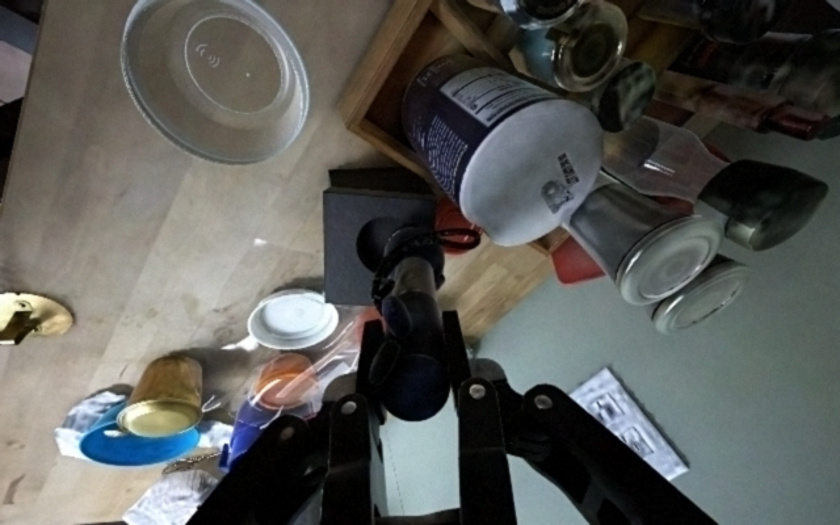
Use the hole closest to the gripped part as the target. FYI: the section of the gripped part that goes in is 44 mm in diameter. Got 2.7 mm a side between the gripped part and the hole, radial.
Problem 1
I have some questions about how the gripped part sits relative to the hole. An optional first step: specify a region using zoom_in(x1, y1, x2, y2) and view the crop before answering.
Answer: zoom_in(300, 190, 530, 420)
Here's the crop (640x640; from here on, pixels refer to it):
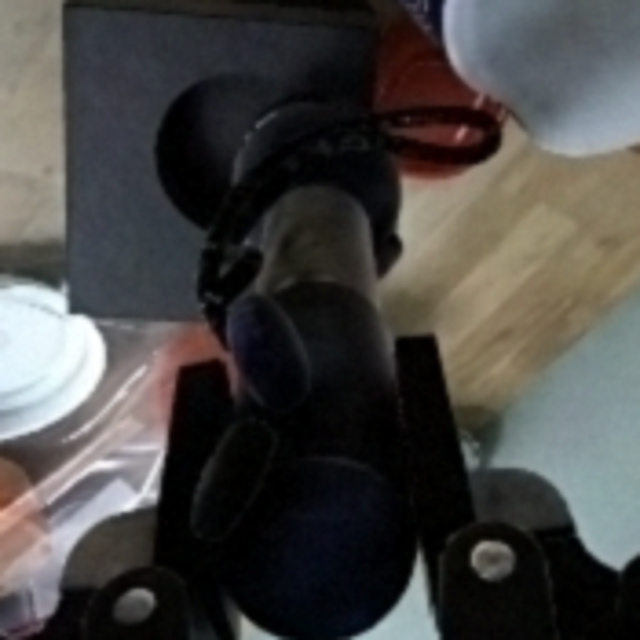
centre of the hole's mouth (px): (242, 158)
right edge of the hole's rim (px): (328, 170)
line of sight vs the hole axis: 18°

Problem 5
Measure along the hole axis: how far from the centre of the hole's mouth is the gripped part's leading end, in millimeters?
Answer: Unclear from this far: roughly 0 to 17 mm. A closer look would settle it.
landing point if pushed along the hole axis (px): (316, 156)

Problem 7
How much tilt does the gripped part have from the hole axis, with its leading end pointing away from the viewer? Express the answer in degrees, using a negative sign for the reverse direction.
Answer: -2

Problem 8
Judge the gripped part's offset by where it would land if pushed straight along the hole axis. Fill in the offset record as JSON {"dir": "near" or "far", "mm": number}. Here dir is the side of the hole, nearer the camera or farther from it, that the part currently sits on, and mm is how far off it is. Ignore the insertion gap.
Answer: {"dir": "near", "mm": 3.9}

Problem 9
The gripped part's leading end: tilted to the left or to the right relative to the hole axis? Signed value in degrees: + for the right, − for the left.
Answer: -1
